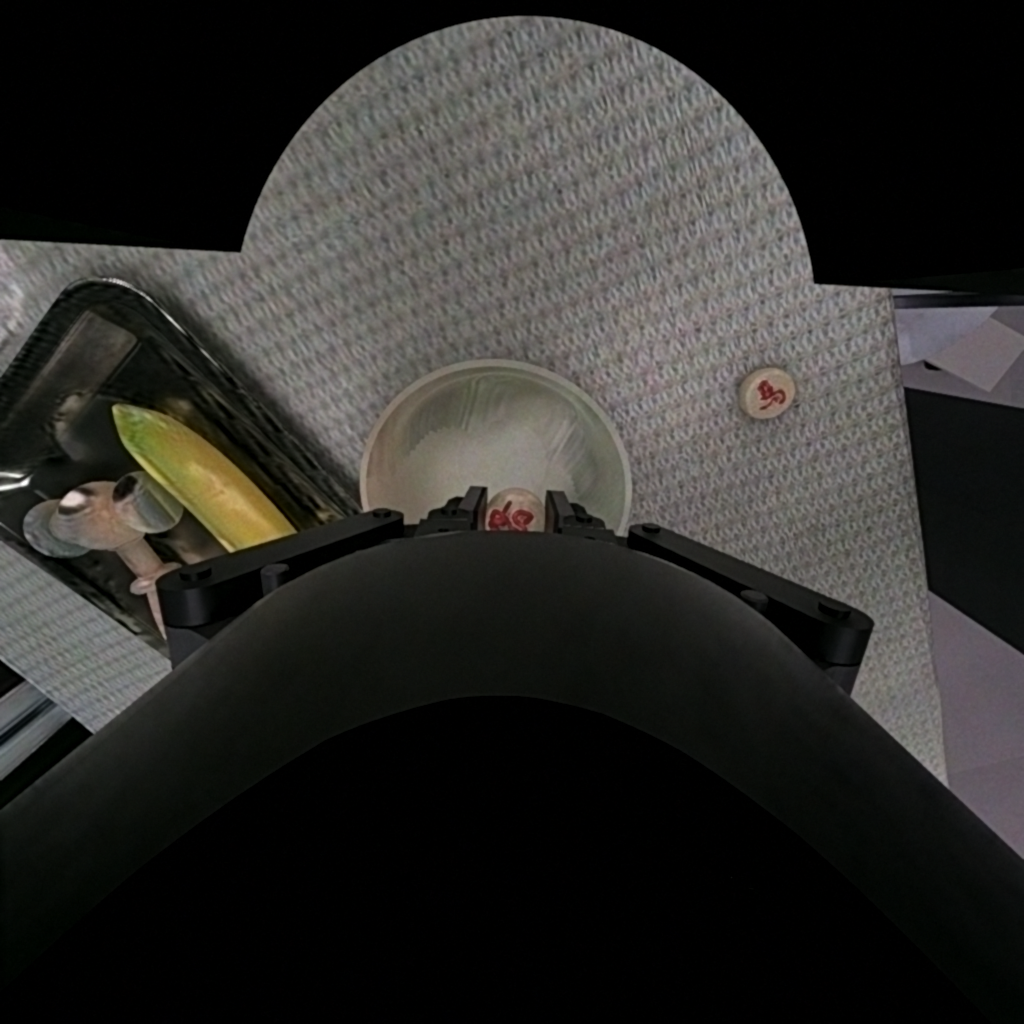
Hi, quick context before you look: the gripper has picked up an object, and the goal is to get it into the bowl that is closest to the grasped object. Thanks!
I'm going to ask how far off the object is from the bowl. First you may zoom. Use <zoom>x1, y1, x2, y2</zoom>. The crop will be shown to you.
<zoom>400, 250, 880, 730</zoom>
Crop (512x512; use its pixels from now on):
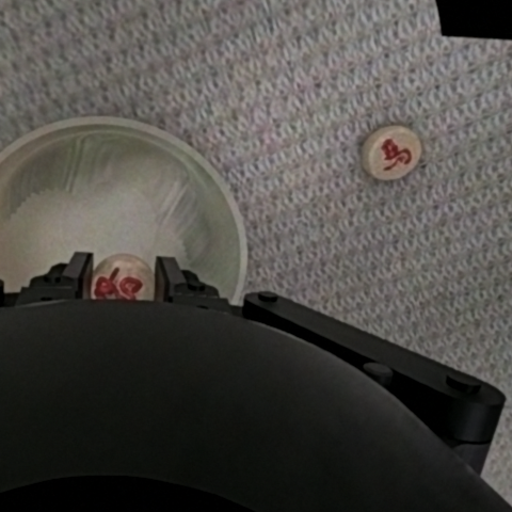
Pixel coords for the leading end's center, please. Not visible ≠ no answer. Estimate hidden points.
(123, 281)
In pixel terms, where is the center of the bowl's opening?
(101, 268)
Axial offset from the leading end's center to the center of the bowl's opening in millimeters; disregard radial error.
15.7 mm
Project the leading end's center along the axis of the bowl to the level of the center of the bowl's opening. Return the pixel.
(124, 266)
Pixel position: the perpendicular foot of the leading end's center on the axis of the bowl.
(98, 284)
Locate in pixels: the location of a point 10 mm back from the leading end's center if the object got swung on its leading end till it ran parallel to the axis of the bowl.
(122, 293)
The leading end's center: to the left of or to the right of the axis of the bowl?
right
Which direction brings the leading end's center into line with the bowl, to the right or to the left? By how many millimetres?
9.3 mm left
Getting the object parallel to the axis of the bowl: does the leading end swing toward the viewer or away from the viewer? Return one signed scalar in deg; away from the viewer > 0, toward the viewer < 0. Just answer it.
-4
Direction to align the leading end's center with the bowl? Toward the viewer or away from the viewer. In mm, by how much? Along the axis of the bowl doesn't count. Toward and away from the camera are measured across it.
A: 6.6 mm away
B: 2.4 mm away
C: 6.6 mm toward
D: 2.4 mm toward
B
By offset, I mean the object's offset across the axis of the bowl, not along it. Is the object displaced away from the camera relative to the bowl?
No
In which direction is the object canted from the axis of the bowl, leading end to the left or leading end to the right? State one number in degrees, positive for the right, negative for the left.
0
